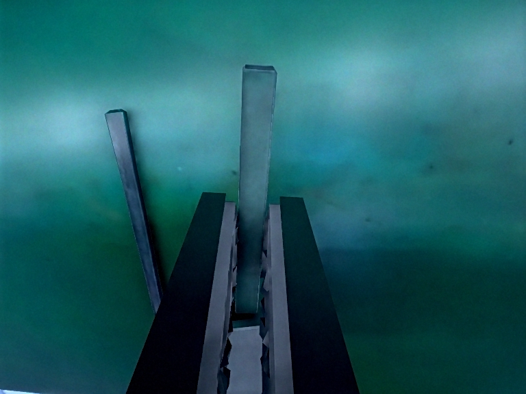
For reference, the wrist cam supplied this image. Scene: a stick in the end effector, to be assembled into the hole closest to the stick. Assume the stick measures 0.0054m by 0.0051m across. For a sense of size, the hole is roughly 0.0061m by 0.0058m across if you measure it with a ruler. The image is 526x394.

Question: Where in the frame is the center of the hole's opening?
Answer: (238, 309)
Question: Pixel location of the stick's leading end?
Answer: (246, 304)
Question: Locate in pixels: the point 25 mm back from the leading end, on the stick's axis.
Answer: (251, 215)
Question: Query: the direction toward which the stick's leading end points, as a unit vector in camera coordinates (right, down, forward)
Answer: [-0.06, 0.86, 0.50]
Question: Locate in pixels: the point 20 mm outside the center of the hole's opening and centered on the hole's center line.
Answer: (226, 230)
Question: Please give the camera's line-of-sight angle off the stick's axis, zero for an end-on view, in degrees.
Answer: 41
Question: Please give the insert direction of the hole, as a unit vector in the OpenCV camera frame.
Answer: [0.12, 0.96, 0.27]
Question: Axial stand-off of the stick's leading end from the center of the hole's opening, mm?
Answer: 1.1 mm
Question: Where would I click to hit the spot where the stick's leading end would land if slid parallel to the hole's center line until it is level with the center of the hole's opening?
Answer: (246, 308)
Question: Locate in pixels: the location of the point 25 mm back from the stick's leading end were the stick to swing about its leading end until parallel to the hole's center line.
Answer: (230, 202)
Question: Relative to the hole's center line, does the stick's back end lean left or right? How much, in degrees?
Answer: 8 degrees right
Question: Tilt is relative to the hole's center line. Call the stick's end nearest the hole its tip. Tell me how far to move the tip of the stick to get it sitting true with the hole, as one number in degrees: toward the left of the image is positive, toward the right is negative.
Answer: -8°
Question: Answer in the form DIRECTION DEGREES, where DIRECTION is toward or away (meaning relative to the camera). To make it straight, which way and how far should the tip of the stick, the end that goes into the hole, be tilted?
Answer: toward 16
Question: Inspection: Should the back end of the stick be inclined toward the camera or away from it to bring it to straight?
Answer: The back end should be inclined 16° away from the camera.
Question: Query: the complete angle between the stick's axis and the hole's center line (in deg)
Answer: 18
